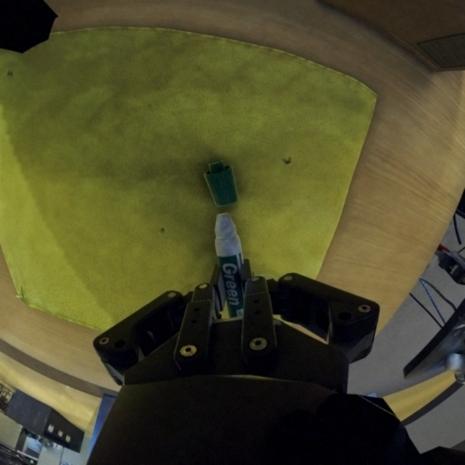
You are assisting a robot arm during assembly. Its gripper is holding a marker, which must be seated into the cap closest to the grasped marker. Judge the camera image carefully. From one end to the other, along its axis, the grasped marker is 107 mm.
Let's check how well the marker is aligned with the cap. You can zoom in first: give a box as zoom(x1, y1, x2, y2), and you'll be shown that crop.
zoom(160, 190, 260, 290)
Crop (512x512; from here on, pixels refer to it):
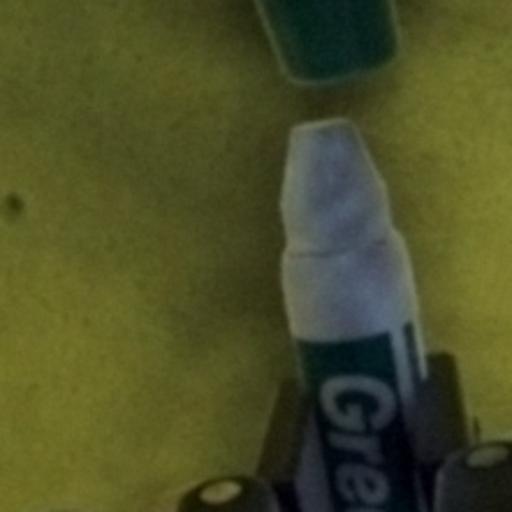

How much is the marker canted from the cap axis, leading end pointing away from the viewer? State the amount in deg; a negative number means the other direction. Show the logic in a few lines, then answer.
Leading end at (320, 123)
50 mm back along its center line: (379, 465)
If it were straight, that would be at (409, 411)
The difference has a component of 55.1 px toward the viewer
At about 4.06 px/mm, that's 55.1 / 4.06 = 13.6 mm
Its back end leans asin(13.6 / 50) = 16° that way, so its leading end points away from the viewer
Answer: 16

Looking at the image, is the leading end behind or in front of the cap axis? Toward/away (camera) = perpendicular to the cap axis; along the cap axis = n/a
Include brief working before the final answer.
Leading end at (320, 123), cap at (343, 59)
Gap along the axis ≈ 7.2 mm
Pushed straight in, it lands at (305, 75)
Its miss has a component of 3.9 px toward the viewer
Scale that way ≈ 2.45 px/mm
Offset = 3.9 / 2.45 = 1.6 mm
Answer: in front

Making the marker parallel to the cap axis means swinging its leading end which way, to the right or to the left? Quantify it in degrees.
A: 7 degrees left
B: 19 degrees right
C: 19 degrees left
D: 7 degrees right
A

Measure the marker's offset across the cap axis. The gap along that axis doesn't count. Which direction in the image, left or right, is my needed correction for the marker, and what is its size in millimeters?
Right, 5.3 mm

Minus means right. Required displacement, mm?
-5.3 mm

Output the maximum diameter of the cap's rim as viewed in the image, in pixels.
110 px

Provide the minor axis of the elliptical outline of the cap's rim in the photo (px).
36 px

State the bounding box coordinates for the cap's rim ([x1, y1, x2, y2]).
[290, 37, 396, 83]

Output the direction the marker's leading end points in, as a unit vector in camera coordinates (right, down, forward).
[-0.16, -0.97, -0.19]
